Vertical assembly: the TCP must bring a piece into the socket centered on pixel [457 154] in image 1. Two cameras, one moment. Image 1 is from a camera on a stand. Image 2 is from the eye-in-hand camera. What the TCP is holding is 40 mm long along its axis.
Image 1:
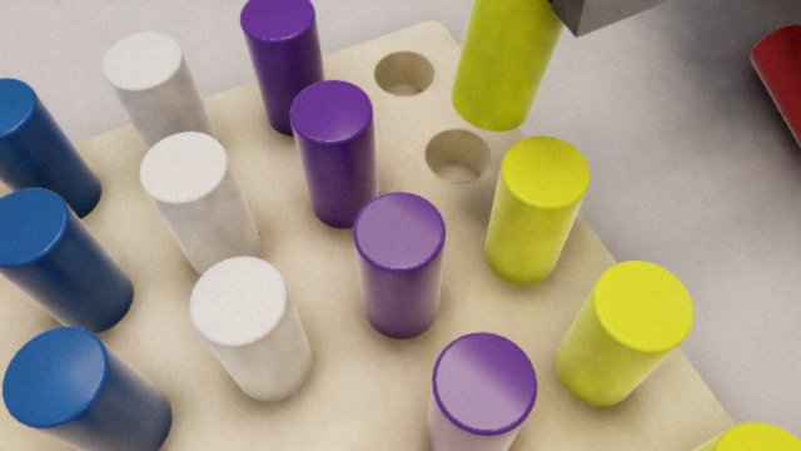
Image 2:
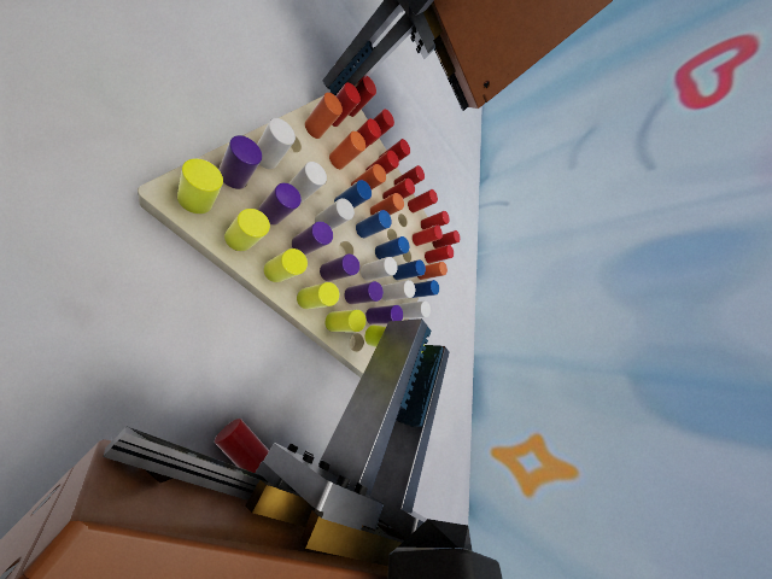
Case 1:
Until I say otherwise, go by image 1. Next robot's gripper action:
Swing the piece's tail end 6° left and 5° to the near side, pivoting on its leading end. Move the piece 5.0 mm left and 8.0 mm to the far side. Then guide it straight in.
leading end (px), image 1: (490, 102)
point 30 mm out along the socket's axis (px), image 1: (468, 54)
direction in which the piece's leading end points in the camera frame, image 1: [-0.11, 0.55, 0.83]
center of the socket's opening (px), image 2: (357, 342)
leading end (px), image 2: (372, 335)
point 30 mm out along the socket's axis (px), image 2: (383, 344)
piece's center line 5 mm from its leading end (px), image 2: (377, 336)
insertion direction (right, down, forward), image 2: [-0.70, 0.12, 0.71]
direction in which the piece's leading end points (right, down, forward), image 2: [-0.64, 0.02, 0.77]
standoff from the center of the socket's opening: 27.4 mm
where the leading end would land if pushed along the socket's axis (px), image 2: (349, 334)
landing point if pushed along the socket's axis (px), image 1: (477, 188)
